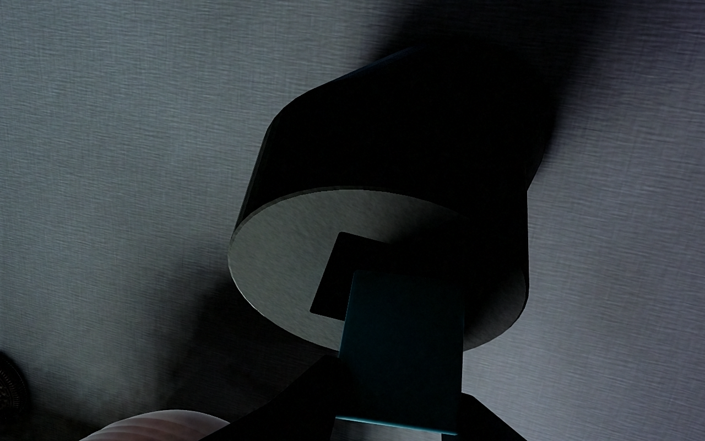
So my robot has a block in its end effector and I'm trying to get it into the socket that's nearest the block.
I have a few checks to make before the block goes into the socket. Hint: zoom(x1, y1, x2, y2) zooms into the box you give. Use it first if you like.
zoom(260, 91, 610, 441)
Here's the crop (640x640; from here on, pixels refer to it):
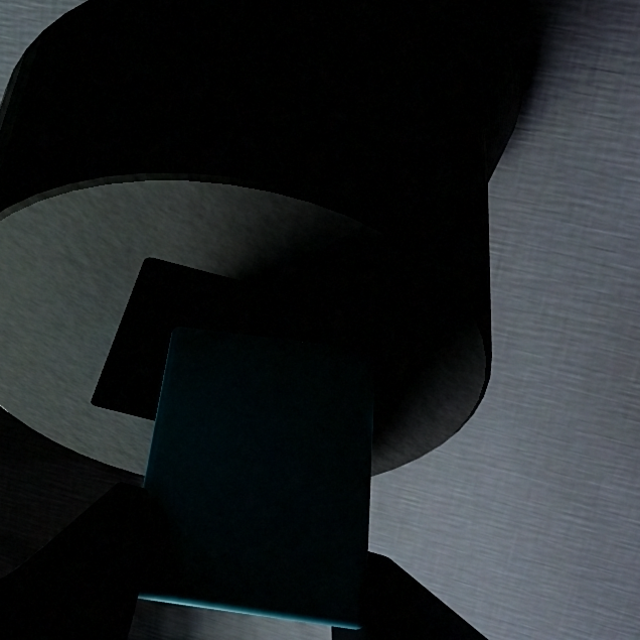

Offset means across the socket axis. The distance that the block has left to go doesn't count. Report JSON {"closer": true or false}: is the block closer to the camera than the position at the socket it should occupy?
{"closer": false}

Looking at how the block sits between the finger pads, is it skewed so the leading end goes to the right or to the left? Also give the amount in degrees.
Left, 1 degree

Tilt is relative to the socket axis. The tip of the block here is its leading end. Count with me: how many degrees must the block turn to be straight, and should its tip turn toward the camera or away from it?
3 degrees, toward the camera.

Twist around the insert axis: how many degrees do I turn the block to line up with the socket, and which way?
13°, clockwise

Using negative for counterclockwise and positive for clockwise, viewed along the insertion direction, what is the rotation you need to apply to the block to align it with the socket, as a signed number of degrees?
+13°

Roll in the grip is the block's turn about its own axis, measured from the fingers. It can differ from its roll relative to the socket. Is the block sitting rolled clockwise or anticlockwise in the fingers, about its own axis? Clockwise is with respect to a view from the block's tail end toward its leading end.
Anticlockwise

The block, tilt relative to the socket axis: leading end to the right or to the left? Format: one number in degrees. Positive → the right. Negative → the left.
0

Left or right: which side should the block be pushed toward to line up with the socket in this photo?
left

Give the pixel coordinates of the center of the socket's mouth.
[209, 360]

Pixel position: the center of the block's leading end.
[264, 417]

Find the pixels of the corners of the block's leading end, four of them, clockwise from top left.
[172, 322], [377, 347], [342, 499], [169, 476]

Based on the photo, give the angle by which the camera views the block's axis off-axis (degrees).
56 degrees

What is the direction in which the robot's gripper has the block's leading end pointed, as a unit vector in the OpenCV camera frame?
[0.15, -0.73, 0.67]

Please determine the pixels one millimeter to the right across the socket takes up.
6.7

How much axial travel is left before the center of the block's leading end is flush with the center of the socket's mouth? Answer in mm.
4.3 mm

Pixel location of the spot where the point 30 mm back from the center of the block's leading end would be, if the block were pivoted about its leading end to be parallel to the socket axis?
[243, 608]

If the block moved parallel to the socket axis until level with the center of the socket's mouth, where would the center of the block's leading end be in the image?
[266, 393]
